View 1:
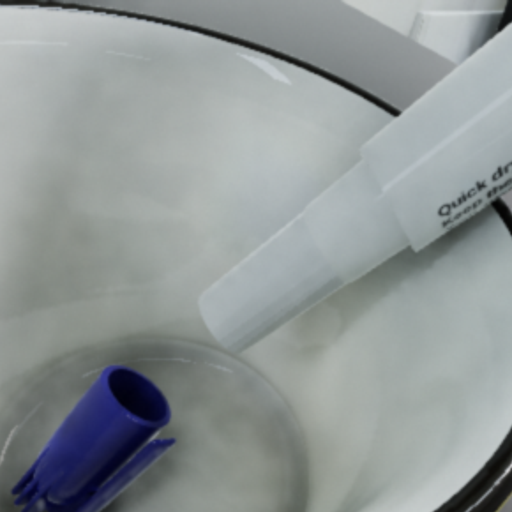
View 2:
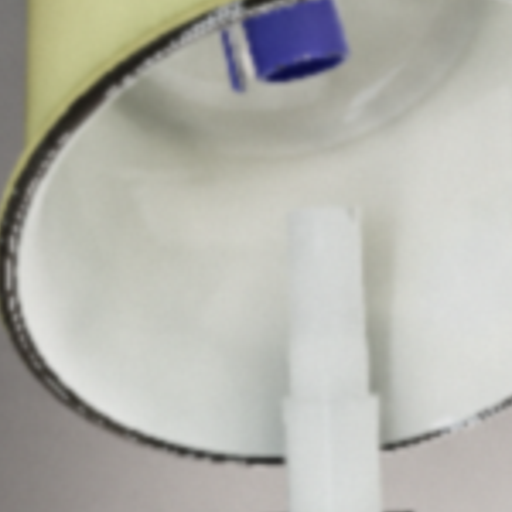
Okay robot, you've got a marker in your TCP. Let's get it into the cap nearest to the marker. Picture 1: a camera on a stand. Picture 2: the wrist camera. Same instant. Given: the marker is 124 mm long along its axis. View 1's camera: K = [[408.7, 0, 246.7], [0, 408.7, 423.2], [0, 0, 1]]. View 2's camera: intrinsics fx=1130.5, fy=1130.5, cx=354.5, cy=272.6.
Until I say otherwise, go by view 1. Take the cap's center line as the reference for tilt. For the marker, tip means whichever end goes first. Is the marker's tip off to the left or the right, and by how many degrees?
The left, 10°
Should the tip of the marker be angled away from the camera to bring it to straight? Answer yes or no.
no
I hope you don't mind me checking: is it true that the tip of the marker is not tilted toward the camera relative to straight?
Yes
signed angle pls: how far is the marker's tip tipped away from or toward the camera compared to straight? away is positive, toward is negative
+8°
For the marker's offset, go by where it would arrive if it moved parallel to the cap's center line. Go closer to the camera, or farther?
Farther.
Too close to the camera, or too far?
Too close.
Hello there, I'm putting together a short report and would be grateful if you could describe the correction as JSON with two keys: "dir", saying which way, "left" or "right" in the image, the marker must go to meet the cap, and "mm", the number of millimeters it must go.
{"dir": "left", "mm": 2.5}
